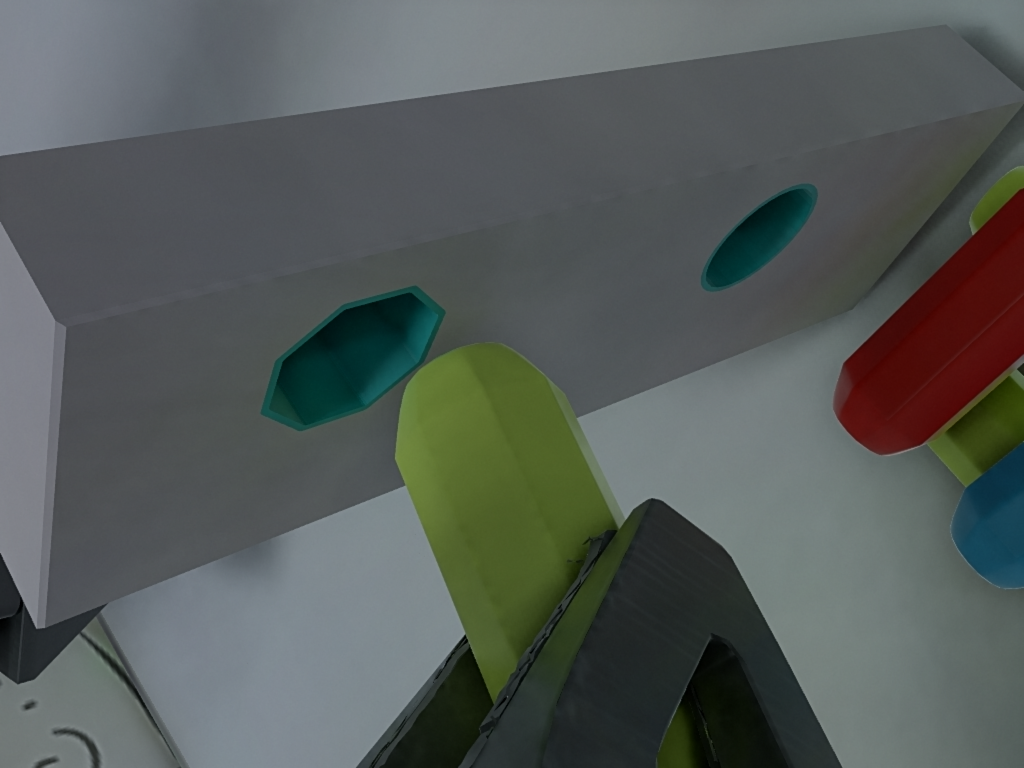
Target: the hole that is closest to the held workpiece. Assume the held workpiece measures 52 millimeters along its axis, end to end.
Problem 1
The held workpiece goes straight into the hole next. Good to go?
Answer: Not yet. Swing the held workpiece's rear end 11 degrees right, pivoting on its leading end. Move the held workpiece 8.3 mm left and 6.9 mm toward the camera. Then slide it straight in.
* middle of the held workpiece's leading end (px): (458, 373)
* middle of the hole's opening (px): (355, 361)
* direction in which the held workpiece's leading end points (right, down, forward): [-0.39, -0.84, 0.38]
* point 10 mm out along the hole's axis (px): (404, 432)
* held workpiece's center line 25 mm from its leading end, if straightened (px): (589, 552)
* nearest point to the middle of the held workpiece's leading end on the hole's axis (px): (379, 395)
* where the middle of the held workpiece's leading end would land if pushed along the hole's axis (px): (434, 341)
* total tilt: 11 degrees
